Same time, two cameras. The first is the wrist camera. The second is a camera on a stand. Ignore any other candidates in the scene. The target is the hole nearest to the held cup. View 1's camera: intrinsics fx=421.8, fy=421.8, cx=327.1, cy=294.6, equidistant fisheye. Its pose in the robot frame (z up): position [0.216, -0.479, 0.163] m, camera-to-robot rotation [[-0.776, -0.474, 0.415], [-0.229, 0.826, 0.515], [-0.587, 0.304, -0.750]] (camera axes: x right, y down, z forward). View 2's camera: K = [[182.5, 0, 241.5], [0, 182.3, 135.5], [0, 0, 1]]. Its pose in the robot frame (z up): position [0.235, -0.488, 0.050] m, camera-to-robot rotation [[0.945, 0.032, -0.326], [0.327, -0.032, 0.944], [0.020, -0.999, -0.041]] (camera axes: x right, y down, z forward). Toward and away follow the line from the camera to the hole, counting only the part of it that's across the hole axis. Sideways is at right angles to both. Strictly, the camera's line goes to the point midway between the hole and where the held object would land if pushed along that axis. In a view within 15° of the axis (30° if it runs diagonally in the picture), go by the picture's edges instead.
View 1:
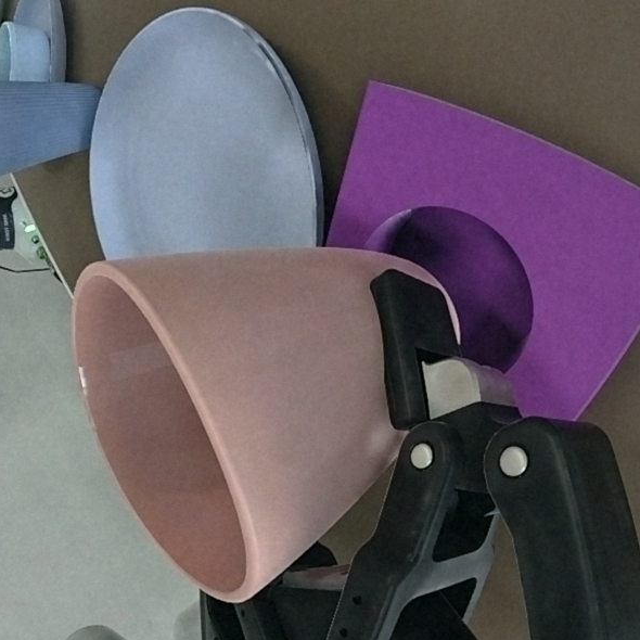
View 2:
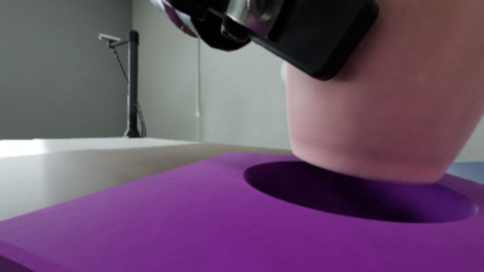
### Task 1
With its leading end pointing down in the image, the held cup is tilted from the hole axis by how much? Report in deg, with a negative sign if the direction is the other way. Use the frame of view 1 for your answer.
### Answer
7
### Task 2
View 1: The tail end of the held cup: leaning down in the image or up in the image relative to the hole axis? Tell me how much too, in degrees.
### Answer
7° up
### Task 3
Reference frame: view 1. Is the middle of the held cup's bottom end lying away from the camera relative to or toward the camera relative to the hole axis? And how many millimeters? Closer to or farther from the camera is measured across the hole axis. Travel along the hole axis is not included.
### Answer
18 mm away
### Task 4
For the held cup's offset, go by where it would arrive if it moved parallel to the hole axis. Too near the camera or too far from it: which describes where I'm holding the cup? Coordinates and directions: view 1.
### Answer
Too far from it.
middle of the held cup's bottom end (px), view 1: (394, 328)
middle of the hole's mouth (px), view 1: (436, 304)
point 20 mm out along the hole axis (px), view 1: (413, 324)
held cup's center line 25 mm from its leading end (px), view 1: (354, 348)
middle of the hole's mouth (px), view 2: (332, 177)
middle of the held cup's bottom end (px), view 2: (352, 161)
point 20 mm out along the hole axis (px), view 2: (334, 125)
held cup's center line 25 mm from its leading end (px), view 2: (362, 105)
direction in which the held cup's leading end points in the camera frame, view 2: [-0.09, 0.99, 0.14]
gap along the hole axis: 4 mm
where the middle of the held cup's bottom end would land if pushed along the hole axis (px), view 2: (352, 171)
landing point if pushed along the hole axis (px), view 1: (400, 324)
